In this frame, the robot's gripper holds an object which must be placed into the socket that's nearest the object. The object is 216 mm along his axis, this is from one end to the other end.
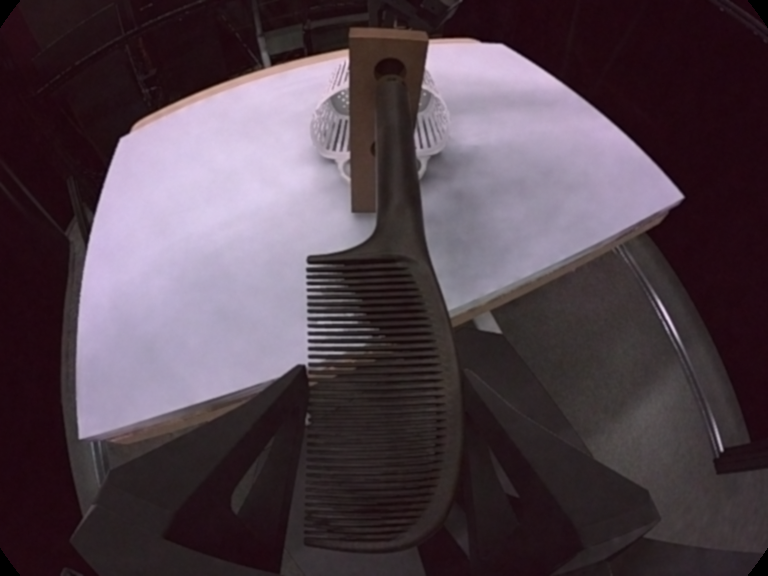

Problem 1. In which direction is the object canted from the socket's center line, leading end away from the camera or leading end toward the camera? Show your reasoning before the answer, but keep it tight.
Leading end at (391, 87)
50 mm back along its center line: (395, 140)
If it were straight, that would be at (396, 134)
The difference has a component of 6.4 px away from the camera
At about 1.69 px/mm, that's 6.4 / 1.69 = 3.8 mm
Its back end leans asin(3.8 / 50) = 4° that way, so its leading end points toward the camera
=> Toward
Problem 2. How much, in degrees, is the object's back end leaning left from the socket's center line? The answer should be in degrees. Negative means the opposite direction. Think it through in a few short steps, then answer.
Leading end at (391, 87)
50 mm back along its center line: (395, 140)
If it were straight, that would be at (396, 134)
The difference has a component of 1.4 px left
At about 2.16 px/mm, that's 1.4 / 2.16 = 0.6 mm
Its back end leans asin(0.6 / 50) = 1° that way, so its leading end points right
=> 1
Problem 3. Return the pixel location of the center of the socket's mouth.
(390, 72)
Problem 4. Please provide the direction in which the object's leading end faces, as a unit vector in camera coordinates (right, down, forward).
[-0.03, -0.92, 0.39]
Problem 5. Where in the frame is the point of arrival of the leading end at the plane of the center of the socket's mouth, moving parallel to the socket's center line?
(389, 75)
